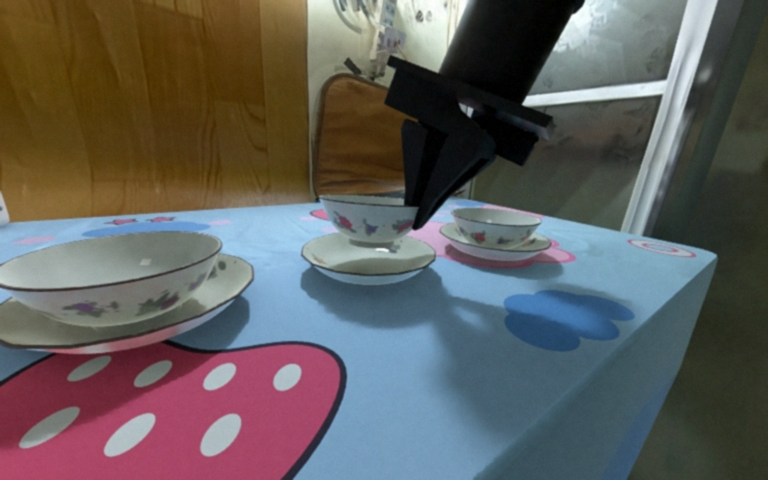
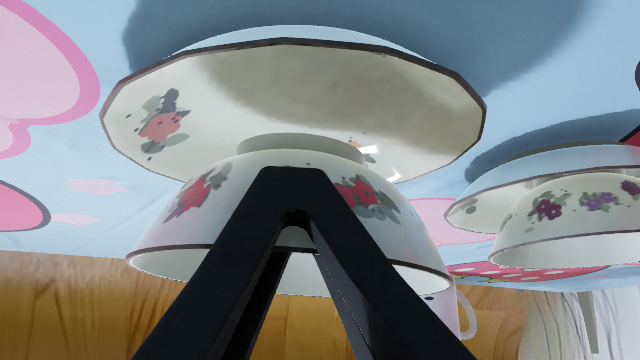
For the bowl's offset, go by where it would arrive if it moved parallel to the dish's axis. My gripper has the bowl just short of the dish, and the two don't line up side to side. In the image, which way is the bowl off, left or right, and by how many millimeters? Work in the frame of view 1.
Right, 1 mm
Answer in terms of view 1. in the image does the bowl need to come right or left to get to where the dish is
left
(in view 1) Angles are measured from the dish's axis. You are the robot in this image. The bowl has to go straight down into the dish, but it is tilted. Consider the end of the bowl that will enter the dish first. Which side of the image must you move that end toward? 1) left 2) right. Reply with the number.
2
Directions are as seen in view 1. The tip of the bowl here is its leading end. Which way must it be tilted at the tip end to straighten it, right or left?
right
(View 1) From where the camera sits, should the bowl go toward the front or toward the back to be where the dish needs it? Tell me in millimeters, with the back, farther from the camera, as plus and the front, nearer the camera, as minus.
+2 mm
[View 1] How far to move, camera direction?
2 mm away from the camera.
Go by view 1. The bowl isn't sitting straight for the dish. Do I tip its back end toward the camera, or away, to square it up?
Toward
